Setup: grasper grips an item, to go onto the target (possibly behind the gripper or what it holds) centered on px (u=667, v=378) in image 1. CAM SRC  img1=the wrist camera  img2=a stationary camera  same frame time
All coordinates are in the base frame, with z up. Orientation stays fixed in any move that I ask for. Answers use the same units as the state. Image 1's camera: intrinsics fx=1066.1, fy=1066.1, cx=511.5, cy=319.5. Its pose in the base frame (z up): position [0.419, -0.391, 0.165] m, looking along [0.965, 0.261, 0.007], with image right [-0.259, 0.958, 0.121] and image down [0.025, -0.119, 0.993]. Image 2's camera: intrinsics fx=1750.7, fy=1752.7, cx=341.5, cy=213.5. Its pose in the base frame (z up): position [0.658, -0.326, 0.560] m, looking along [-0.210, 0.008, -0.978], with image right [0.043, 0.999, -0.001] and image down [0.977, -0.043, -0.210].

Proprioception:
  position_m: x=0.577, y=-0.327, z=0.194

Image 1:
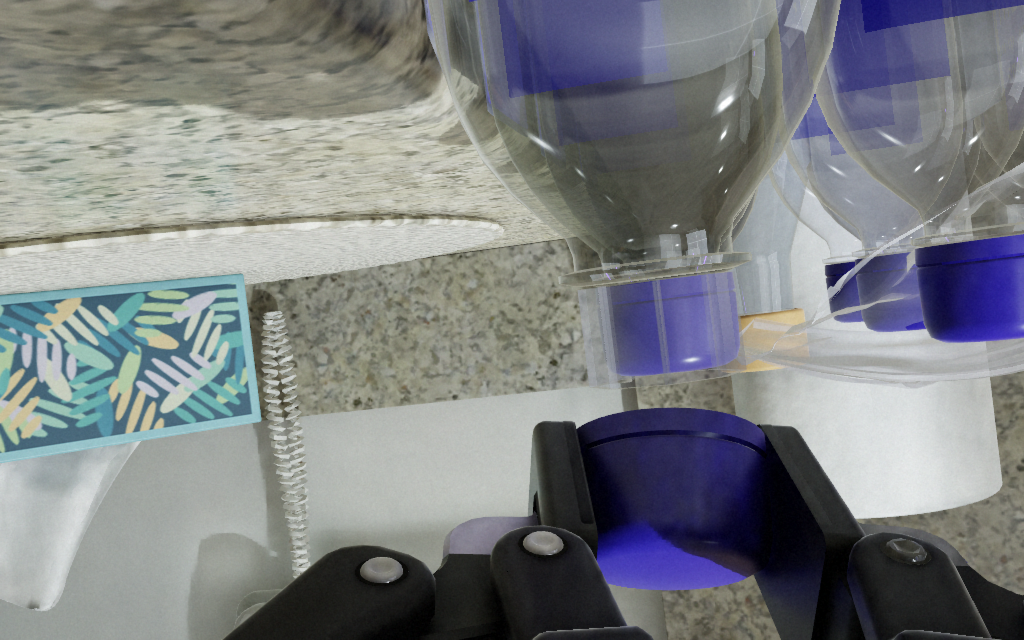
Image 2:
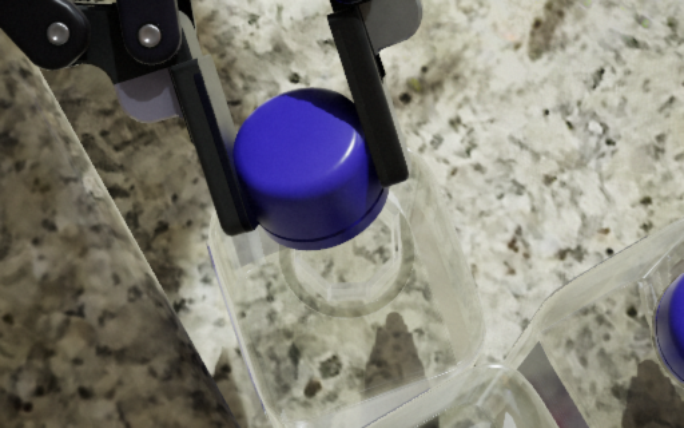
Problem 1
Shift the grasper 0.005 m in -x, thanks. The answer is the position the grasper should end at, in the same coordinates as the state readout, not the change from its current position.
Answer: x=0.572, y=-0.327, z=0.194
